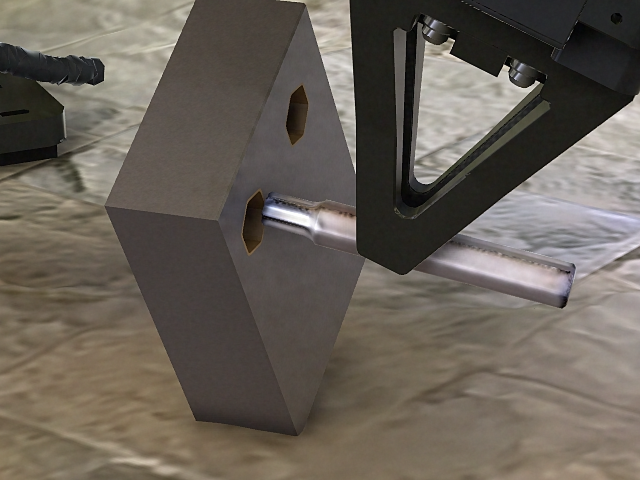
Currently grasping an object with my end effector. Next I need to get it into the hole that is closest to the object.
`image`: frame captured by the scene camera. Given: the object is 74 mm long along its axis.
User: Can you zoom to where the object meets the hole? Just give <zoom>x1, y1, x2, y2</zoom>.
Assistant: <zoom>190, 160, 370, 340</zoom>
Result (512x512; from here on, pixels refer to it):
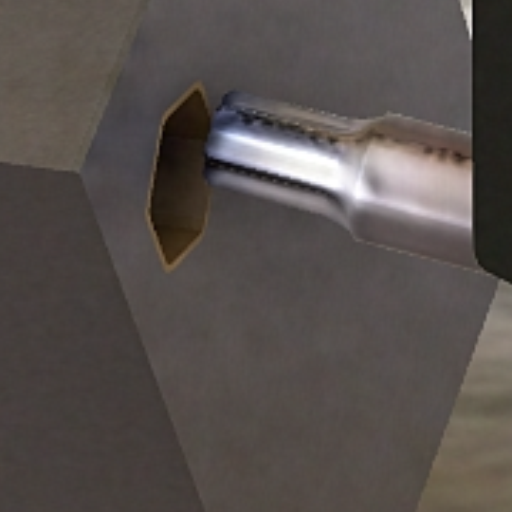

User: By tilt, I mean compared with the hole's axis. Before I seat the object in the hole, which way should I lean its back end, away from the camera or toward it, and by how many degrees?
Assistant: Toward the camera, by 11.6 degrees.

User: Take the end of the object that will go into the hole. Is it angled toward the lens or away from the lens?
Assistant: Toward the lens

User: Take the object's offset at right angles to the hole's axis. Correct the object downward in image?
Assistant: Yes

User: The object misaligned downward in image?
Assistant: No

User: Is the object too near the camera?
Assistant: No

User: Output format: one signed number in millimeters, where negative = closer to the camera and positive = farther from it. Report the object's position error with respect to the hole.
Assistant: 3.1
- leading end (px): x=214, y=135
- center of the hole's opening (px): x=183, y=176
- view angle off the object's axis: 80.8 degrees
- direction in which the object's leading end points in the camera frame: [-0.96, -0.25, 0.14]
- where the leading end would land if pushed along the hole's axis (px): x=202, y=134
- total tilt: 13.6 degrees
